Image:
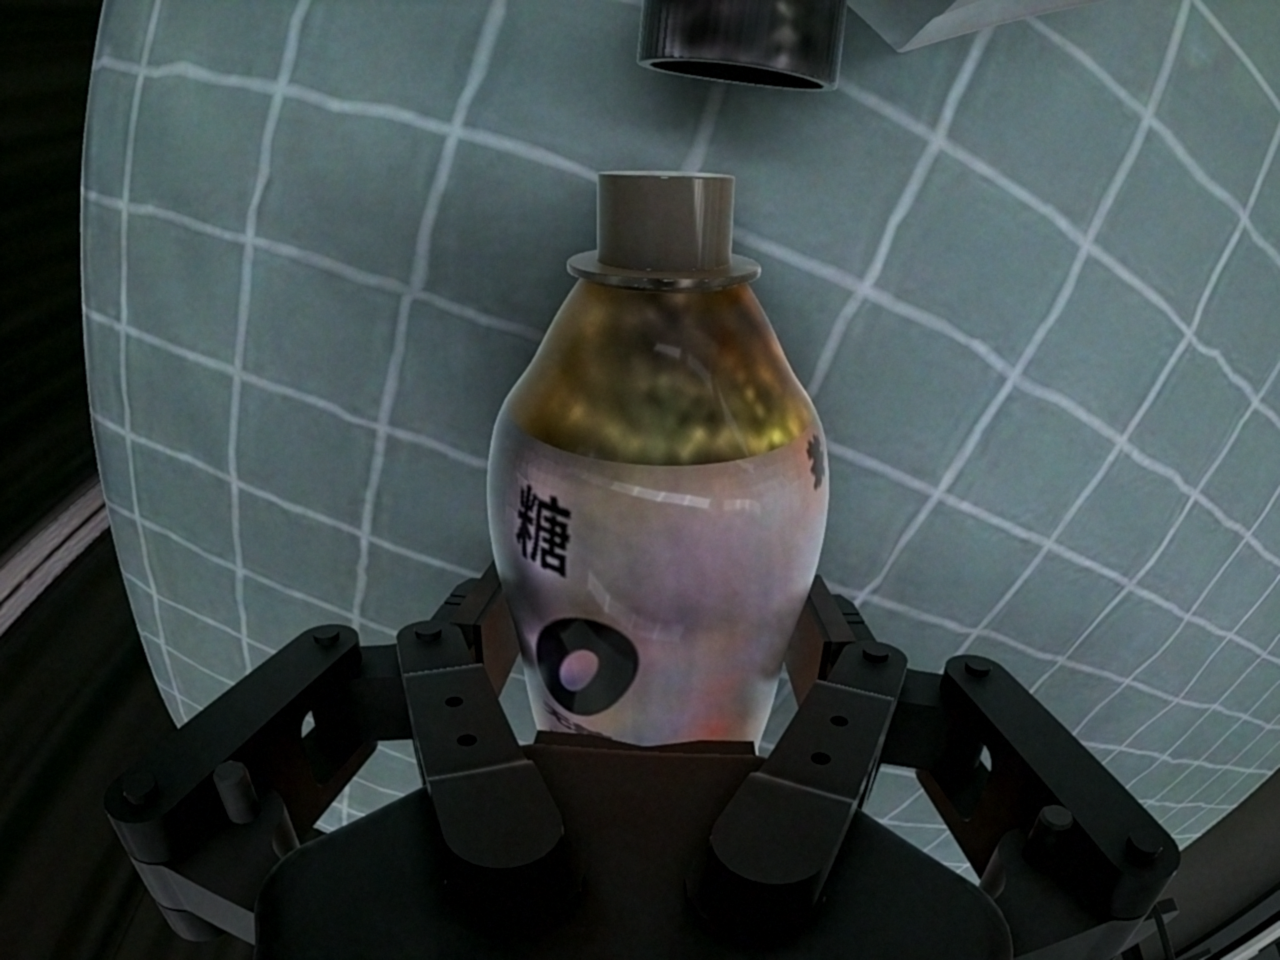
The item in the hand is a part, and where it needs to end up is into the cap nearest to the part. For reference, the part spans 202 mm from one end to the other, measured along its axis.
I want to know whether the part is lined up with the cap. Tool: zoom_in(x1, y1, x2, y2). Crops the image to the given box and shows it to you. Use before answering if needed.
zoom_in(290, 0, 960, 670)
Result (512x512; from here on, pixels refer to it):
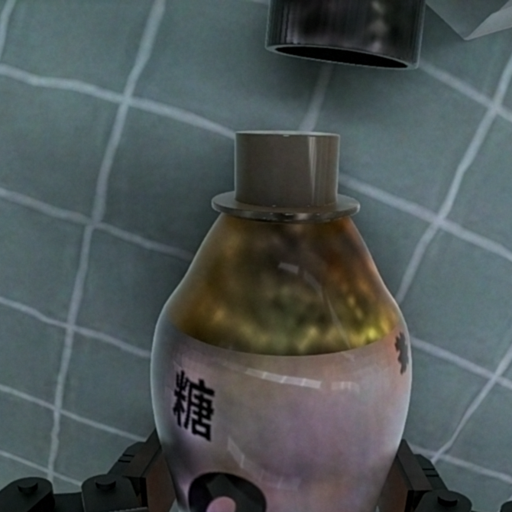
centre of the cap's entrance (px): (341, 56)
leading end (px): (287, 132)
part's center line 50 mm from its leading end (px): (283, 343)
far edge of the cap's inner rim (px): (338, 61)
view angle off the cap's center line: 84.0 degrees
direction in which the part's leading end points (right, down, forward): [0.01, -0.87, -0.50]
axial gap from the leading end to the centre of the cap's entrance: 18 mm
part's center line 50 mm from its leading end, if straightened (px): (267, 339)
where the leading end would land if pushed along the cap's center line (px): (295, 50)

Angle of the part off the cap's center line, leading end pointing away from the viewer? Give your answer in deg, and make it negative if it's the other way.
1.3
